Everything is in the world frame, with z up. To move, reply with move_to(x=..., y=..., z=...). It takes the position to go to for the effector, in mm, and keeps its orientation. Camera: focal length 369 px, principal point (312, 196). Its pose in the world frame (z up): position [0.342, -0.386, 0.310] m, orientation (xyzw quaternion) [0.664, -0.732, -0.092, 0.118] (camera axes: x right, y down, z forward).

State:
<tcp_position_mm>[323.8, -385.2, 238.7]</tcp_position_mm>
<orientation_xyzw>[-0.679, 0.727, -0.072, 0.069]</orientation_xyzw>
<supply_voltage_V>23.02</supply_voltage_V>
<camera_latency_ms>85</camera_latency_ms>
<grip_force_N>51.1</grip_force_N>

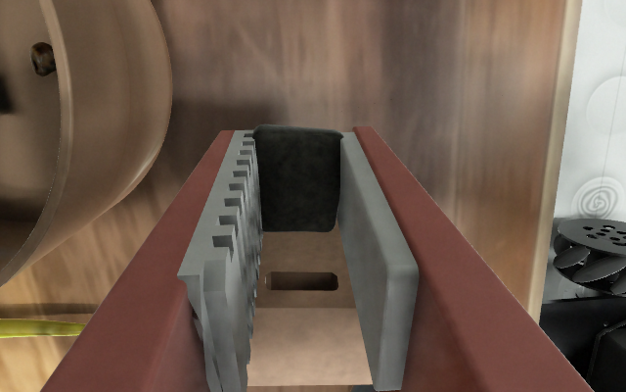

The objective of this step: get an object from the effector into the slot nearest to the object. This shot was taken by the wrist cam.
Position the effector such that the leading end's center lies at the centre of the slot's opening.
move_to(x=307.7, y=-385.0, z=231.2)
